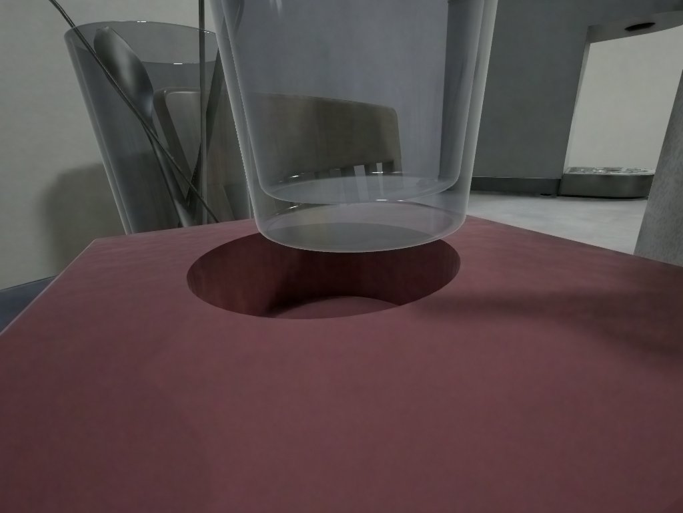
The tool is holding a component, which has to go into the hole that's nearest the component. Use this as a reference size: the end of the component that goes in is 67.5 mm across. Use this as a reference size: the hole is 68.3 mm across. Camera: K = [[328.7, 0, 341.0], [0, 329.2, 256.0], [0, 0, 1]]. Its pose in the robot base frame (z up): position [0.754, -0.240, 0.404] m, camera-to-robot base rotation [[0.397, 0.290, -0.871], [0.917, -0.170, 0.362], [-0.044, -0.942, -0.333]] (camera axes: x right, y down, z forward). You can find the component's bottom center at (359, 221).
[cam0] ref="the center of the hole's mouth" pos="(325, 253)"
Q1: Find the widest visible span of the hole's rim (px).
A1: 275
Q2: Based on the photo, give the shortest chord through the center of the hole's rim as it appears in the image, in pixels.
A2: 95
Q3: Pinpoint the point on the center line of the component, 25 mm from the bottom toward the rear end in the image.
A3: (356, 138)
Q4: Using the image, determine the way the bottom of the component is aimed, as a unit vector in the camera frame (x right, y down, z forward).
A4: [0.05, 0.94, 0.35]
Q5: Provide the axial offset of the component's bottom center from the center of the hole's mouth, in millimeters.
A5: 3.5
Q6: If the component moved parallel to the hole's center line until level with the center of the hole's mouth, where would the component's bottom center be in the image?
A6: (359, 231)
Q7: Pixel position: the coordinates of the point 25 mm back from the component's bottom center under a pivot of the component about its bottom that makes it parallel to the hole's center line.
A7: (357, 138)
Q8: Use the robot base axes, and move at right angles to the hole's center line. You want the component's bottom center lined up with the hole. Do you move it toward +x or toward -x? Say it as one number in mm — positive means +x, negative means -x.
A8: 14.9
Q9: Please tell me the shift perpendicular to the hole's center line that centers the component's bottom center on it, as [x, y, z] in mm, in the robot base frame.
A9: [14.9, -17.7, 0.0]
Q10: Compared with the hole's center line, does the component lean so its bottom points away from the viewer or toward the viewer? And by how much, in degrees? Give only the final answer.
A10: 1° away
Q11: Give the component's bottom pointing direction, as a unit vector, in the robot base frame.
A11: [-0.01, 0.02, -1.00]
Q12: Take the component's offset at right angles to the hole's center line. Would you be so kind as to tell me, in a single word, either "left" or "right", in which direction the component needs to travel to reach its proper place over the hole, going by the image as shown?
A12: left
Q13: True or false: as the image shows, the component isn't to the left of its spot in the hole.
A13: True
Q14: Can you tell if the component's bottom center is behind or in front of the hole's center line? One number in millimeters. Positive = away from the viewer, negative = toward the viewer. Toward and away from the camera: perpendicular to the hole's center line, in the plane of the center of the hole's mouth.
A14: 20.7
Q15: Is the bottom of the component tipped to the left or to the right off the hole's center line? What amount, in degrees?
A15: 1° right
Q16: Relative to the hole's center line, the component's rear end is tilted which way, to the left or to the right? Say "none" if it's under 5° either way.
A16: none
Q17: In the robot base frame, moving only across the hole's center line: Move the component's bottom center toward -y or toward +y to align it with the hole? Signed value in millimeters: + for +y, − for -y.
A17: -17.7
